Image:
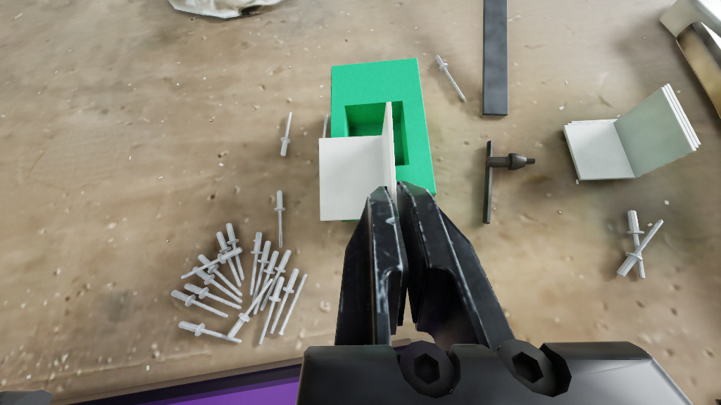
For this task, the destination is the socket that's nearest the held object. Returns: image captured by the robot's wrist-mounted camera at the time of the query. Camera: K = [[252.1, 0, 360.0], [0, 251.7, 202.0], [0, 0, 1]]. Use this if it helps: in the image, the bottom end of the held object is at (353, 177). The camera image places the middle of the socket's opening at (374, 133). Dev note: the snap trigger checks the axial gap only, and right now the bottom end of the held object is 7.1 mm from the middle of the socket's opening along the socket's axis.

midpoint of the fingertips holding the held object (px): (390, 186)
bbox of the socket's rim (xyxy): [344, 100, 409, 169]
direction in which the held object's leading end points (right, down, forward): [0.03, 0.13, 0.99]
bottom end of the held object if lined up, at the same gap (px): (374, 125)
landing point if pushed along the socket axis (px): (355, 183)
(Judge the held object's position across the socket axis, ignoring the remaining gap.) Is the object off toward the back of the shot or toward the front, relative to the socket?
Toward the front
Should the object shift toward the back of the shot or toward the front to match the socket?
Toward the back
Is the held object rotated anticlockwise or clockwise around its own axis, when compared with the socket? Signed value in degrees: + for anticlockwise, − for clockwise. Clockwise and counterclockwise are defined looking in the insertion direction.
0
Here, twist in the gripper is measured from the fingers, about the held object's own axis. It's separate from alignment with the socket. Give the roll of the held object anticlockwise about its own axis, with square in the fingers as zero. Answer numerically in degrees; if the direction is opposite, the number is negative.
1
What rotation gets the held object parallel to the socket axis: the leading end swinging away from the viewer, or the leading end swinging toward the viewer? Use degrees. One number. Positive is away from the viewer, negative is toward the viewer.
-12
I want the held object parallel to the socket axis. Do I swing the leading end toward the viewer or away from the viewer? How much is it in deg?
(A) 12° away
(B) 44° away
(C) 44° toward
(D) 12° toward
D
